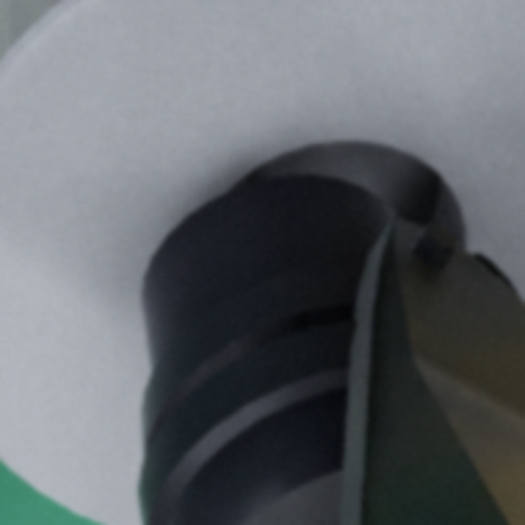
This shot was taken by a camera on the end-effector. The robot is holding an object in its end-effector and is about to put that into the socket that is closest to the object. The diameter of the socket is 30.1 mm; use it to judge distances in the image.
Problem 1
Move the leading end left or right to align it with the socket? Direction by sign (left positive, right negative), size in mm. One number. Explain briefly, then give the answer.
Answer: Leading end at [277, 280], socket at [330, 260]
Gap along the axis ≈ 3.5 mm
Pushed straight in, it lands at [271, 260]
Its miss has a component of 56.6 px left
Scale that way ≈ 9.39 px/mm
Offset = 56.6 / 9.39 = 6.0 mm
=> -6.0
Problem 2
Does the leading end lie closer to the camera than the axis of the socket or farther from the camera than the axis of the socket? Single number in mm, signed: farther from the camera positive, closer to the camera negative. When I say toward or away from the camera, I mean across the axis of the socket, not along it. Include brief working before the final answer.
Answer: Leading end at [277, 280], socket at [330, 260]
Gap along the axis ≈ 3.5 mm
Pushed straight in, it lands at [271, 260]
Its miss has a component of 17.4 px closer to the camera
Scale that way ≈ 7.47 px/mm
Offset = 17.4 / 7.47 = 2.3 mm
=> -2.3
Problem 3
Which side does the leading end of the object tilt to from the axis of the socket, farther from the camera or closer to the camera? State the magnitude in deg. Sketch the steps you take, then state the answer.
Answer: Leading end at [277, 280]
20 mm back along its center line: [322, 430]
If it were straight, that would be at [311, 413]
The difference has a component of 21.0 px farther from the camera
At about 8.05 px/mm, that's 21.0 / 8.05 = 2.6 mm
Its rear end leans asin(2.6 / 20) = 7° that way, so its leading end points closer to the camera
=> Closer, 7°
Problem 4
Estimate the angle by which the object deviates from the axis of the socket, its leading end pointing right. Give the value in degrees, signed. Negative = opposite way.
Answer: -2
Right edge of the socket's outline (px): [464, 219]
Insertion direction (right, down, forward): [-0.22, -0.42, 0.88]
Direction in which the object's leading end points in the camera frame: [-0.27, -0.52, 0.81]
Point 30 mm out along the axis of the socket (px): [394, 461]
